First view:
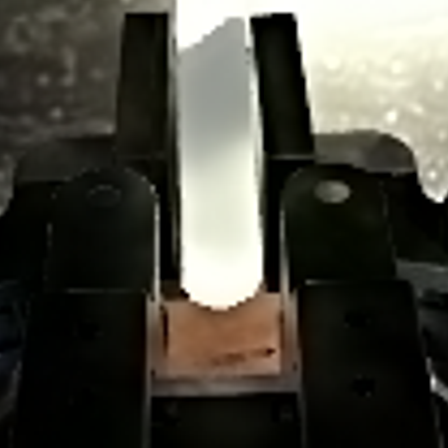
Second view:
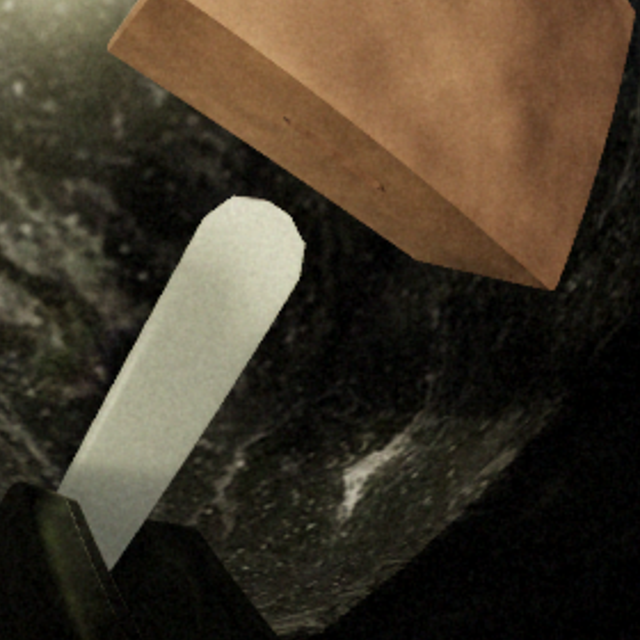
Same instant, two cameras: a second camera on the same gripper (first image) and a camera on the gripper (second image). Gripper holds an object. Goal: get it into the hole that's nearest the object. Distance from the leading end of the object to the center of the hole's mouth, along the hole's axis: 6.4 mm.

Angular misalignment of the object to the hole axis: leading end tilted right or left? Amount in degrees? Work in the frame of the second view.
0 deg
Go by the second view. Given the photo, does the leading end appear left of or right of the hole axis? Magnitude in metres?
0.003 m left
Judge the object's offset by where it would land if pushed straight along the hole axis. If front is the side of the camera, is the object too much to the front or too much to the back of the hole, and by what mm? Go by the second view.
Too much to the back, 6 mm.
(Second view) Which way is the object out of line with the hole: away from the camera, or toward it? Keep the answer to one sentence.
It is out of line away from the camera.
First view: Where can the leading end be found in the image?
(226, 303)
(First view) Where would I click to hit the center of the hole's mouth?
(234, 358)
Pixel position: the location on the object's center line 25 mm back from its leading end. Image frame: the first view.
(216, 188)
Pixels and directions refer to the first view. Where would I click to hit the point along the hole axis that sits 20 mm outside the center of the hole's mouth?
(227, 271)
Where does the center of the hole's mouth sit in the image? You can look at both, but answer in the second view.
(339, 156)
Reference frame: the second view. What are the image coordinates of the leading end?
(276, 207)
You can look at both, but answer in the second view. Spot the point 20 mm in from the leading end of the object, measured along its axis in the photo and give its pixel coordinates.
(185, 373)
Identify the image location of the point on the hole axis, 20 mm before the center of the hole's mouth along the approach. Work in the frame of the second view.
(241, 340)
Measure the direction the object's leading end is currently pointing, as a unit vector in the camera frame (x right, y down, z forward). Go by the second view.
[0.48, -0.87, 0.14]
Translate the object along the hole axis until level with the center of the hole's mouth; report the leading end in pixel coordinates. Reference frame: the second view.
(303, 156)
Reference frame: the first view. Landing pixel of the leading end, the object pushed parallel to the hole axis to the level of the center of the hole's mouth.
(228, 330)
